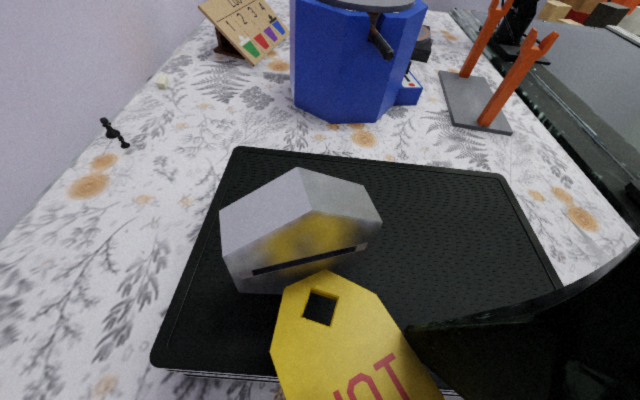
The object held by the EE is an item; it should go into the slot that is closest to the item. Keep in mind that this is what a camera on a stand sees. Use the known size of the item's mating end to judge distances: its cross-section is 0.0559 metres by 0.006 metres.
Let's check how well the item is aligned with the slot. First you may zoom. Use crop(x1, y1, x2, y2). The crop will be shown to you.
crop(220, 160, 460, 400)
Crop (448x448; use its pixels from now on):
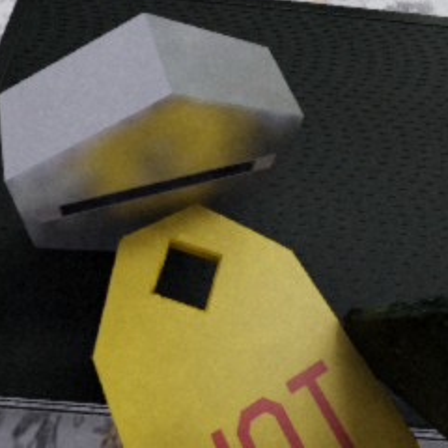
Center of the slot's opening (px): [162, 187]
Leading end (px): [159, 224]
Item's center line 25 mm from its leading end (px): [197, 300]
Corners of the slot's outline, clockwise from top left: [58, 206], [256, 159], [252, 170], [61, 216]
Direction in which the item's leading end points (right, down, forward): [-0.46, -0.67, 0.58]
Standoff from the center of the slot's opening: 3.4 mm
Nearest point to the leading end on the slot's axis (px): [165, 197]
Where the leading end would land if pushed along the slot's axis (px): [156, 214]

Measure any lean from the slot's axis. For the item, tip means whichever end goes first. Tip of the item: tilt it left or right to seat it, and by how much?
Right by 11°

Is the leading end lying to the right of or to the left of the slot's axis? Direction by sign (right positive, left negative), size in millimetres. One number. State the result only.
-3.7

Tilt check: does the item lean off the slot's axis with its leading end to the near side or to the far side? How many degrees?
3° to the far side

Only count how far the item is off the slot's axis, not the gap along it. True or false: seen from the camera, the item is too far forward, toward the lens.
False

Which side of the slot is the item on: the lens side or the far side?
the far side
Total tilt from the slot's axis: 11°
